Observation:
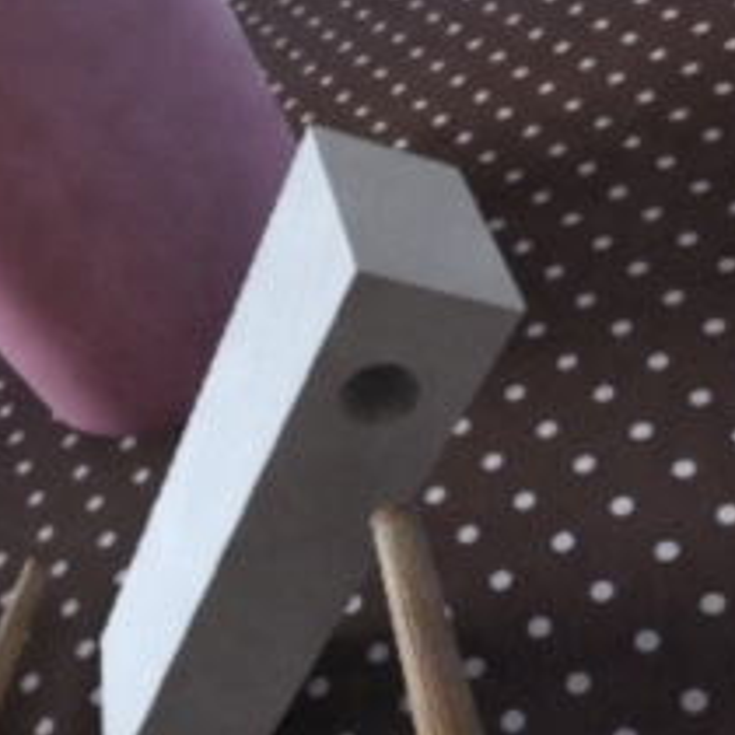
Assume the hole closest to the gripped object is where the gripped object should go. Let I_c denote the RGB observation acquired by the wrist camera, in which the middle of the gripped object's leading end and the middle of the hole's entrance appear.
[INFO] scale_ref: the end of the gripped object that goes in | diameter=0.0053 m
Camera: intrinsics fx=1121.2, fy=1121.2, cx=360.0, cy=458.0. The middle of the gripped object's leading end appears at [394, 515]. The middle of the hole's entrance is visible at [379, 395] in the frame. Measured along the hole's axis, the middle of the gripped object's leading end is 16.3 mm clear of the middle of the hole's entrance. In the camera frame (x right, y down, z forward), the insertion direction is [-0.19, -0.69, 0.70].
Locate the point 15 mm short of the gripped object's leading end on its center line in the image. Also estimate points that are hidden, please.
[423, 630]

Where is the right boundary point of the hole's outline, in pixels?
[419, 383]

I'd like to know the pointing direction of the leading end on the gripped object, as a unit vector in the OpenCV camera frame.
[-0.17, -0.69, 0.71]

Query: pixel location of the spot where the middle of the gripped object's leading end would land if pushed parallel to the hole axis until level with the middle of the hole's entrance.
[364, 411]

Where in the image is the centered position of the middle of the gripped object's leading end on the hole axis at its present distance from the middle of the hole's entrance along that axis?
[411, 498]

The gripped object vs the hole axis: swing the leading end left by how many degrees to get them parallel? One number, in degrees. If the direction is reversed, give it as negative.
1

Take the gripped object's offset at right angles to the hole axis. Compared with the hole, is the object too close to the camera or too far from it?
Too far

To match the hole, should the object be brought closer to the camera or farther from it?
Closer

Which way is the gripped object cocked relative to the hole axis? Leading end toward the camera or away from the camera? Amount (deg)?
0 degrees
